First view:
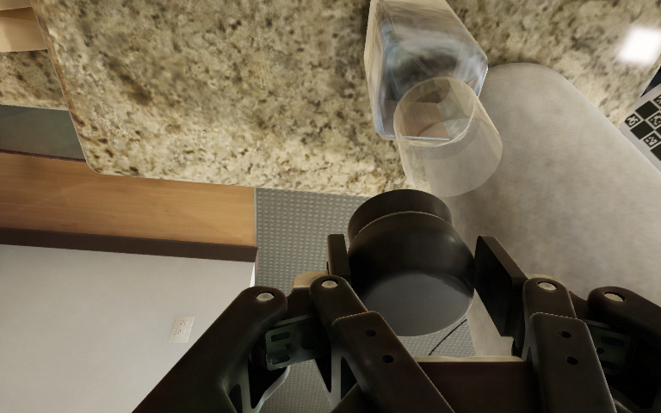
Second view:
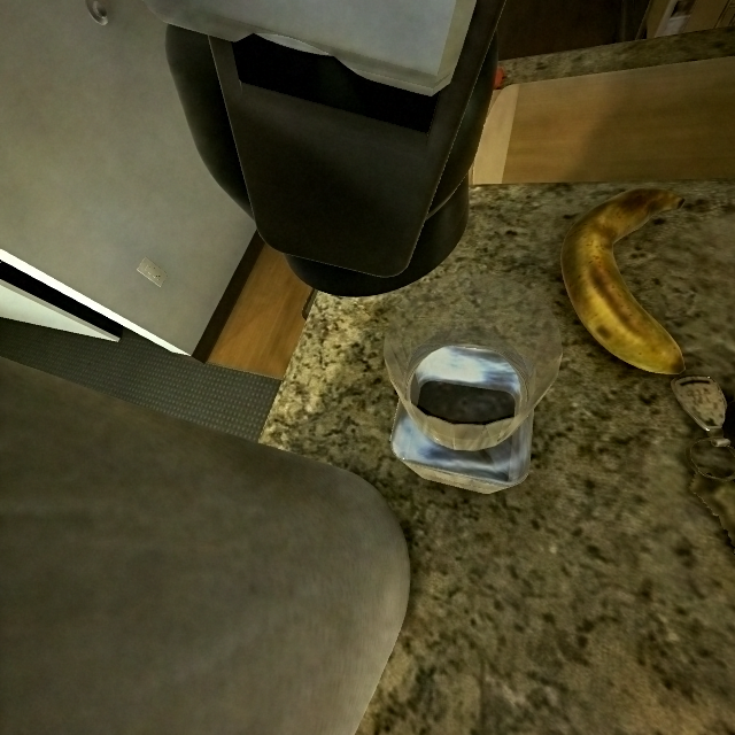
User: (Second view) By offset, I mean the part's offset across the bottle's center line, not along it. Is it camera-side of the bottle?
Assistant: No.
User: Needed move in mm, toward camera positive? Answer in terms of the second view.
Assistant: 28.9 mm
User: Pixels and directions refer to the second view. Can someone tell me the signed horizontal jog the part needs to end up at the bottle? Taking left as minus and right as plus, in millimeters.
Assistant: +18.6 mm
